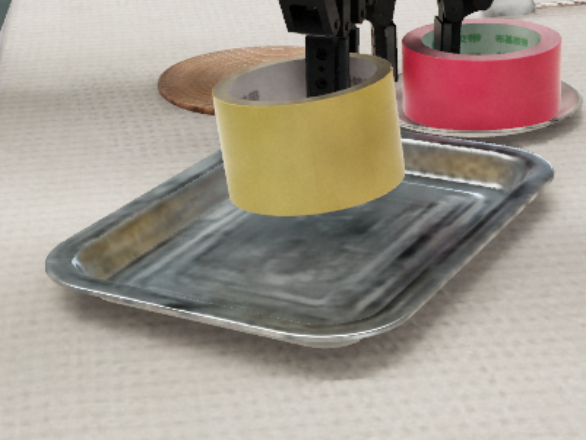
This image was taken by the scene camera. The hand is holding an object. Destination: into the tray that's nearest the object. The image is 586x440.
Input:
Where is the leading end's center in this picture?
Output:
x=317, y=183
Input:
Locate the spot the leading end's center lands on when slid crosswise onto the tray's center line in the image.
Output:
x=315, y=185
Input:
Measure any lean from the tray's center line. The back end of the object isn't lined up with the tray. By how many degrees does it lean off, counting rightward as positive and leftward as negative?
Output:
-6.4°
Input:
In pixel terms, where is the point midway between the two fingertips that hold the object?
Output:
x=332, y=85
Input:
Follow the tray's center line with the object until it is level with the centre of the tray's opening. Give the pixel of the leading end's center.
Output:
x=317, y=206
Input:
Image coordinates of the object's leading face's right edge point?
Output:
x=405, y=171
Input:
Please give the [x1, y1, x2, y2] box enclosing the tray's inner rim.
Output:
[46, 121, 545, 333]
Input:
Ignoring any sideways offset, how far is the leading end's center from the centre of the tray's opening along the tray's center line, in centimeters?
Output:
1.3 cm
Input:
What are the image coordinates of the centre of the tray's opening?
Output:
x=315, y=208
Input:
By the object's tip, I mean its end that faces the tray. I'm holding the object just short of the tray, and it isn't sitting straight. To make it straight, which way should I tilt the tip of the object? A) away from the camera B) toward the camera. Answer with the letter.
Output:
A
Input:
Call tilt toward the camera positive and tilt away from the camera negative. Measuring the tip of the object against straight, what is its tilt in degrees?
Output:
+1.7°
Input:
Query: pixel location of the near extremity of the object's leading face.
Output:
x=317, y=214
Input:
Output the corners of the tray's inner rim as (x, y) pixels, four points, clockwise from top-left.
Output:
x=46, y=266, x=288, y=121, x=545, y=159, x=354, y=333
